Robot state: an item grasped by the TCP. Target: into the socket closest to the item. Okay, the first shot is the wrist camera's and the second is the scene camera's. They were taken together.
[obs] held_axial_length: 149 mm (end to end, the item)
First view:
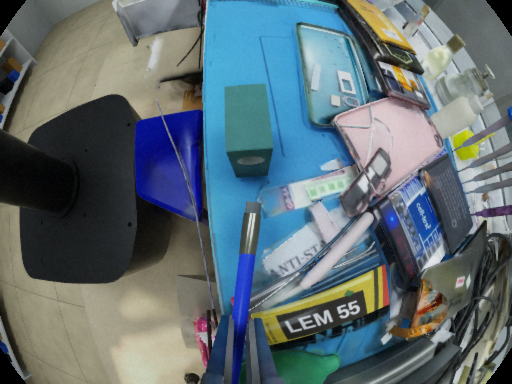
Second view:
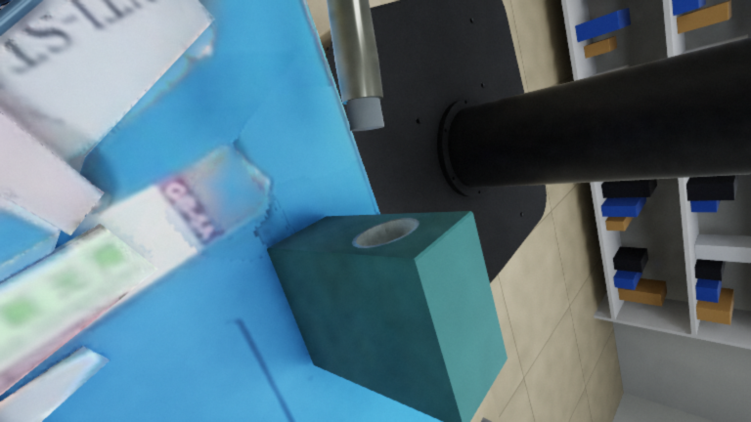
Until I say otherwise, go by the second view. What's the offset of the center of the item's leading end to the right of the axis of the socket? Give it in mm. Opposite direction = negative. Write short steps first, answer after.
Leading end at (367, 128), socket at (385, 231)
Gap along the axis ≈ 24.8 mm
Pushed straight in, it lands at (398, 232)
Its miss has a component of 12.3 px to the right
Scale that way ≈ 4.18 px/mm
Offset = 12.3 / 4.18 = 2.9 mm
Final answer: 2.9

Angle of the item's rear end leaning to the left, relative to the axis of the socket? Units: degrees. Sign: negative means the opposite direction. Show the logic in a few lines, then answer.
Leading end at (367, 128)
20 mm back along its center line: (352, 33)
If it were straight, that would be at (338, 32)
The difference has a component of 13.7 px to the right
At about 4.83 px/mm, that's 13.7 / 4.83 = 2.8 mm
Its rear end leans asin(2.8 / 20) = 8° that way, so its leading end points to the left
Final answer: -8

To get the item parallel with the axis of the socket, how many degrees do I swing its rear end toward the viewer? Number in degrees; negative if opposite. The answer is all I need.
8

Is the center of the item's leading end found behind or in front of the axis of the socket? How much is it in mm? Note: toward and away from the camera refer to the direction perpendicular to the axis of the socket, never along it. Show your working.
The second view: leading end at (367, 128), socket at (385, 231)
The first view: leading end at (253, 202), socket at (250, 160)
Let g be the gap along the axis, d the offset away from the second view's camera, and s the offset to the right in the second view
s ≈ 2.9 mm
In the second view it looks 22.6 mm out along the axis: 0.95 g + 0.32 d - 0.01 s = 22.6
In the first view it looks 0.0 mm across the axis (right is positive): -0.71 d - 0.7 s = 0.0
Solving: g = 24.8 mm, d = -2.9 mm
Final answer: In front, 2.9 mm
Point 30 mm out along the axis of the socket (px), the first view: (254, 212)
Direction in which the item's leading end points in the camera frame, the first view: [0.12, -0.98, 0.18]
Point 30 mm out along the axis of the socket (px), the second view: (347, 109)
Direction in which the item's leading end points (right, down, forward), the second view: [0.15, 0.98, 0.12]
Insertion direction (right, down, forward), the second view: [0.29, 0.92, 0.25]
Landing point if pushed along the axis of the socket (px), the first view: (250, 158)
